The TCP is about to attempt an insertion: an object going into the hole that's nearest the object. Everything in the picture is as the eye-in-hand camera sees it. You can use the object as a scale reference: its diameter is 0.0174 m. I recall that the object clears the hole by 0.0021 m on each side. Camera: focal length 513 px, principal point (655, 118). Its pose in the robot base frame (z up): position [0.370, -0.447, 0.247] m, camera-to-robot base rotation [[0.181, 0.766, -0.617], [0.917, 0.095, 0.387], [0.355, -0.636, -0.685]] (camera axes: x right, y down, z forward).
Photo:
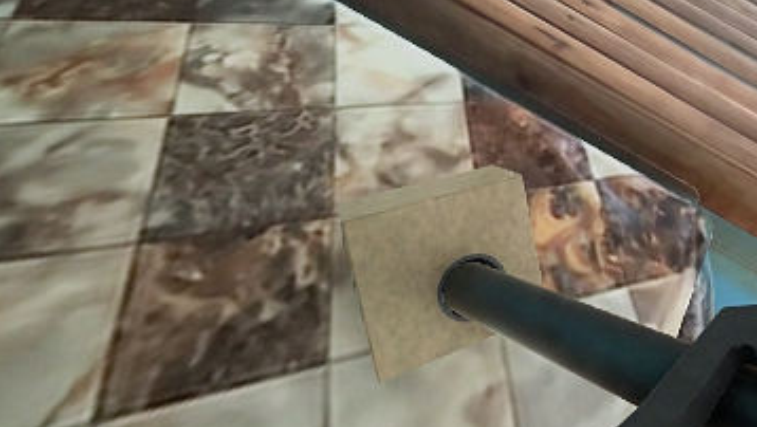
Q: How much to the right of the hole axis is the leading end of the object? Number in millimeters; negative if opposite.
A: -3.5

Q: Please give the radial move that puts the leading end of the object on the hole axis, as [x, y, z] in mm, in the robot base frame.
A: [1.4, 3.7, -2.0]

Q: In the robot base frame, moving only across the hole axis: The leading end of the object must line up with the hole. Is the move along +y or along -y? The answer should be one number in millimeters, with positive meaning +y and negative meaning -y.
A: 3.7

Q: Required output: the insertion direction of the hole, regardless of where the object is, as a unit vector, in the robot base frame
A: [-0.63, -0.18, -0.76]

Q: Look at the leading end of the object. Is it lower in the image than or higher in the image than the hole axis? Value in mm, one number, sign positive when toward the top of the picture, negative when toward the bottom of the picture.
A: 2.7

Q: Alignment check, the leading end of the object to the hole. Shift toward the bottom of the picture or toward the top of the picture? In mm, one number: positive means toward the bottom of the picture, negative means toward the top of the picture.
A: 2.7

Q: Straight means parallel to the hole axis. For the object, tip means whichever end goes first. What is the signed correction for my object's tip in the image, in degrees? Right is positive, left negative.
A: 16°

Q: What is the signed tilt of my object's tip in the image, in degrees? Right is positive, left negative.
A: -16°
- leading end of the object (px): (466, 286)
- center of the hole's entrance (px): (473, 287)
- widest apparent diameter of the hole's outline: 66 px
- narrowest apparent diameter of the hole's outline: 54 px
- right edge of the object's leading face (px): (489, 280)
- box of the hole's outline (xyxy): [442, 258, 502, 317]
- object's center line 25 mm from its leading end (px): (506, 304)
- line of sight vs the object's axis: 34 deg
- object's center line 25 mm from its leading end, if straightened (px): (485, 309)
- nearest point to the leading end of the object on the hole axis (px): (477, 292)
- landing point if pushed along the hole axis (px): (463, 282)
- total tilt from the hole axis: 16 deg
